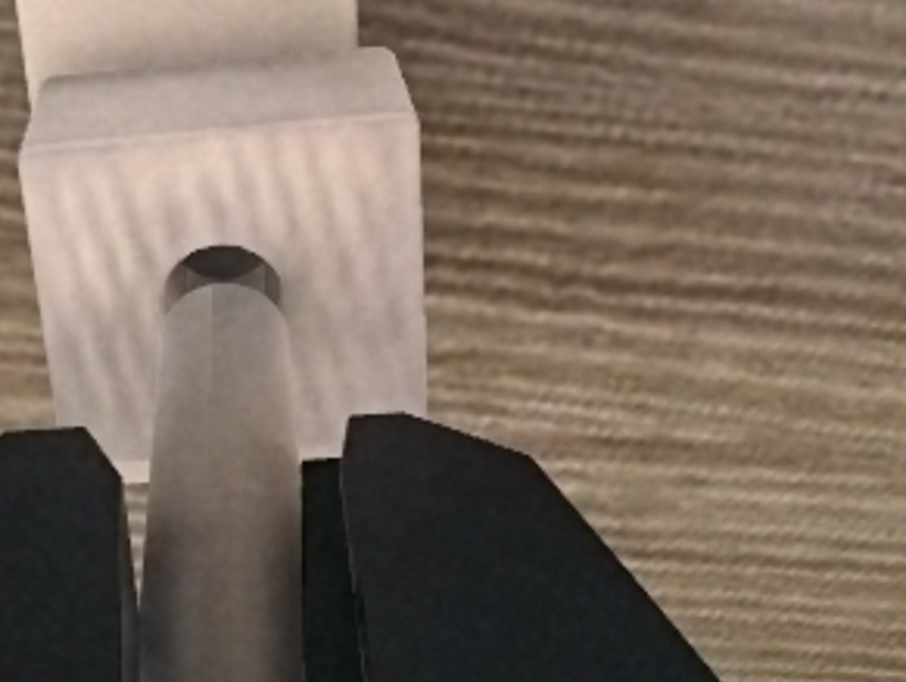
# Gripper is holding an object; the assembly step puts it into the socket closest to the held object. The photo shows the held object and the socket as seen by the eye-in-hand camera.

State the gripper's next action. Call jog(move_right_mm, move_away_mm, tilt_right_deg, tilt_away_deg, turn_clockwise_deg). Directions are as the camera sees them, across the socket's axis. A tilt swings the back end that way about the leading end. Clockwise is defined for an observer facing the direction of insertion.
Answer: jog(-0.1, 2.4, 0, 0, 0)
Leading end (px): (224, 337)
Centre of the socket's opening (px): (223, 303)
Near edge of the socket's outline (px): (223, 248)
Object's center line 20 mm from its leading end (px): (225, 515)
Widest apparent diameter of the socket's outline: 123 px
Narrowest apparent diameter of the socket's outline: 107 px
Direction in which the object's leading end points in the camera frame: [-0.02, -0.37, 0.93]
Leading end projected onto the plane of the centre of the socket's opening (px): (224, 276)
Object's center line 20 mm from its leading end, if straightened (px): (224, 514)
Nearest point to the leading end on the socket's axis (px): (223, 366)
